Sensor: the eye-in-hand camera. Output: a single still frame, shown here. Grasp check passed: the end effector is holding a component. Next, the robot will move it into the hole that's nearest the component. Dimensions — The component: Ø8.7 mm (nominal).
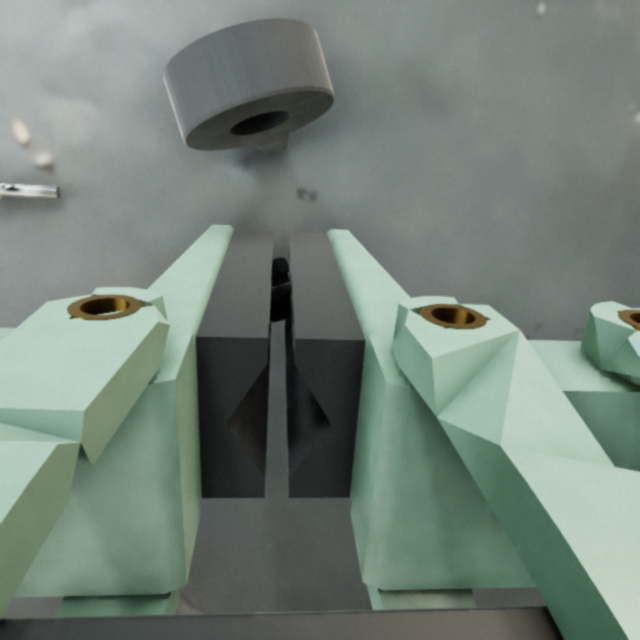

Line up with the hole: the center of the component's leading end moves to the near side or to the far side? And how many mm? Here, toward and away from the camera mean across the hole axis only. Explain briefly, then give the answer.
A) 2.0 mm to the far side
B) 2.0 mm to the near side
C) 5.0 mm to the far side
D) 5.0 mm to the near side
Leading end at (272, 259), hole at (260, 123)
Gap along the axis ≈ 25.2 mm
Pushed straight in, it lands at (232, 128)
Its miss has a component of 2.9 px to the near side
Scale that way ≈ 1.46 px/mm
Offset = 2.9 / 1.46 = 2.0 mm
So: A
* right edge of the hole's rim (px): (290, 114)
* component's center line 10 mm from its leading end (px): (288, 309)
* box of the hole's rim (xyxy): [229, 110, 290, 135]
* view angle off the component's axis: 87 degrees
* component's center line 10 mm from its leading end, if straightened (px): (287, 309)
